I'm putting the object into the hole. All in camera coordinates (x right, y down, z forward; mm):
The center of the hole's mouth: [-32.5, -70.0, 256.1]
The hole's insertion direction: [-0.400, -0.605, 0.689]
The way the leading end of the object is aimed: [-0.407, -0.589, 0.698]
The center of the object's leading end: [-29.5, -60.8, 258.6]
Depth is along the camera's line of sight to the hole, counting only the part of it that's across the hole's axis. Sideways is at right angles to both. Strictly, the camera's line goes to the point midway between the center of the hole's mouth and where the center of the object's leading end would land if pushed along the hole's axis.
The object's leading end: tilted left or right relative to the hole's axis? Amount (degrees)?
Left, 1°

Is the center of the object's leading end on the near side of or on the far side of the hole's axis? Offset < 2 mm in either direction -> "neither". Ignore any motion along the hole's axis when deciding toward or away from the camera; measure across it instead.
Far side

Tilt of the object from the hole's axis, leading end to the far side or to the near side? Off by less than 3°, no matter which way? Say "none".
none
